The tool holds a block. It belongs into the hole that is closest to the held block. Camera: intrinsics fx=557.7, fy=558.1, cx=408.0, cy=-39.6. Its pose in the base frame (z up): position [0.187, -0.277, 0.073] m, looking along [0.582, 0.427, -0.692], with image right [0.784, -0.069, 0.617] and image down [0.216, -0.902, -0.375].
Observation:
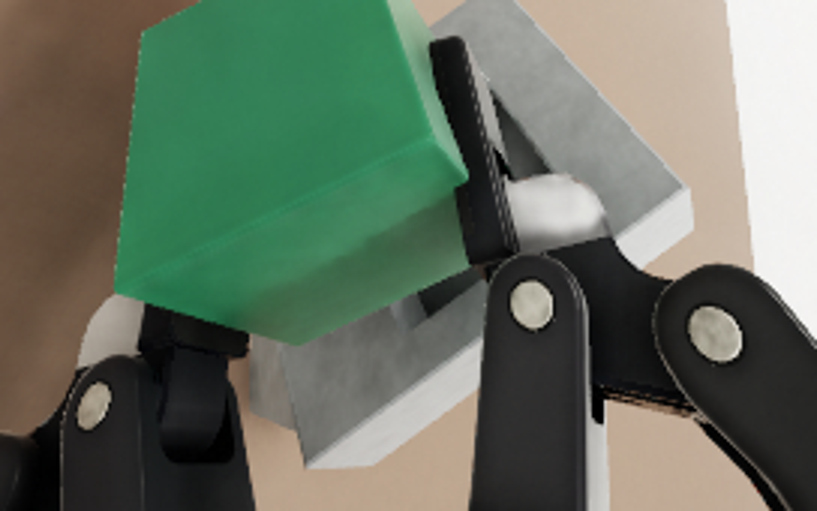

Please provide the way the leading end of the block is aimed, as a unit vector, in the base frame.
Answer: [0.83, -0.30, -0.47]

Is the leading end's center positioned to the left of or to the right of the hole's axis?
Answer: Left

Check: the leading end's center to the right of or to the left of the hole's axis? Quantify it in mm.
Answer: 4.9 mm left

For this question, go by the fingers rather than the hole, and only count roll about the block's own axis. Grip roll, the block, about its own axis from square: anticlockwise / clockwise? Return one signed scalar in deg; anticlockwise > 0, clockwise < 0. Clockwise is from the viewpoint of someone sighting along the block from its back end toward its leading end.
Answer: +9

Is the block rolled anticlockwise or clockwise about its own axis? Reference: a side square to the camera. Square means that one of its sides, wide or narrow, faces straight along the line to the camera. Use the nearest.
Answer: Clockwise

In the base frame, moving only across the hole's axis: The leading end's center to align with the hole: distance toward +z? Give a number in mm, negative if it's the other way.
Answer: +2.8

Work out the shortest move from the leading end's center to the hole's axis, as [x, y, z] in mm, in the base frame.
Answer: [4.3, 8.3, 2.8]

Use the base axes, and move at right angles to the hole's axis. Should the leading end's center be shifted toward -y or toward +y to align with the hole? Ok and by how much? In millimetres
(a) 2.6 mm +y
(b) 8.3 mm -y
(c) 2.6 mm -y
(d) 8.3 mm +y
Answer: d

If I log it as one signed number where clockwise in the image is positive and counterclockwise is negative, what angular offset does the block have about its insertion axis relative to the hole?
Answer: 10°

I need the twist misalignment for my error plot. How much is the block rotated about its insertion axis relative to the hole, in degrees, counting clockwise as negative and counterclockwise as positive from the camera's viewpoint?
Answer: -10°

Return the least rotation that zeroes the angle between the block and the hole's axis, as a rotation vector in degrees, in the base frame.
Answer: [0, -1, 1]

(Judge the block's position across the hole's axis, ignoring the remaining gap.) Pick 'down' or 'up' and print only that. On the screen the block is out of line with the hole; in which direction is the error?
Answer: down

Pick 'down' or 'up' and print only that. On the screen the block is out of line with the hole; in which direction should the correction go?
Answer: up

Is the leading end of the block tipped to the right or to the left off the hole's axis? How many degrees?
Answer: 1 deg left
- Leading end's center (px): x=379, y=179
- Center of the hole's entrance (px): x=441, y=179
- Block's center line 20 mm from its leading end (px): x=336, y=143
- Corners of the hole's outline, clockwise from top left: x=330, y=157, x=472, y=57, x=581, y=206, x=401, y=337
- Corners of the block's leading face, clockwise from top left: x=273, y=133, x=442, y=48, x=524, y=244, x=296, y=349
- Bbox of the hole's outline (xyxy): [330, 57, 581, 337]
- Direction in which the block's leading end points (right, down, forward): [0.38, 0.62, 0.68]
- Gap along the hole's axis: 27.2 mm
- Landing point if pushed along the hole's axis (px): x=424, y=215
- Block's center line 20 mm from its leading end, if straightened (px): x=335, y=145
